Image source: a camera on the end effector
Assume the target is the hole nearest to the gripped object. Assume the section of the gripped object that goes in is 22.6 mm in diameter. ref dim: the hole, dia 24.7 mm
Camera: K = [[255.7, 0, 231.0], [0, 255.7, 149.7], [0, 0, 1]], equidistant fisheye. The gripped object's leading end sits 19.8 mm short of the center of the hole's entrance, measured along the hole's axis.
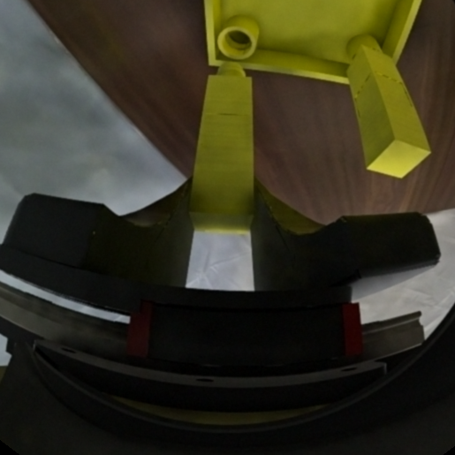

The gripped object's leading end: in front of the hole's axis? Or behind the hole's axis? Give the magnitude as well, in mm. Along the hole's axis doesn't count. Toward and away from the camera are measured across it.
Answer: 15 mm behind
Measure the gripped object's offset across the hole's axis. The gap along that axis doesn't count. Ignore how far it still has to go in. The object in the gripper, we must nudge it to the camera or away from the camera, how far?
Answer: To the camera, 15 mm.
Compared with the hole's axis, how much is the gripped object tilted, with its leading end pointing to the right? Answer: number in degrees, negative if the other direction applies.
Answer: -8.0
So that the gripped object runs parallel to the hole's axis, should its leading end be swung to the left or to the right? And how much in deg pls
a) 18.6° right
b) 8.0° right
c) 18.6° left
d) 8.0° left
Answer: b
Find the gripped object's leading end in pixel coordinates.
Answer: (230, 71)
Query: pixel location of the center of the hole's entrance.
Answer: (236, 43)
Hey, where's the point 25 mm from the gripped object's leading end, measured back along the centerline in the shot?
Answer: (229, 91)
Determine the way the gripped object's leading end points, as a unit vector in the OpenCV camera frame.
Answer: [0.04, -0.81, 0.58]
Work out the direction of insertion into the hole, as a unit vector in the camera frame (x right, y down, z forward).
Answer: [0.18, -0.79, 0.59]
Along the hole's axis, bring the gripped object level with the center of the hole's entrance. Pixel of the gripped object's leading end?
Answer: (234, 58)
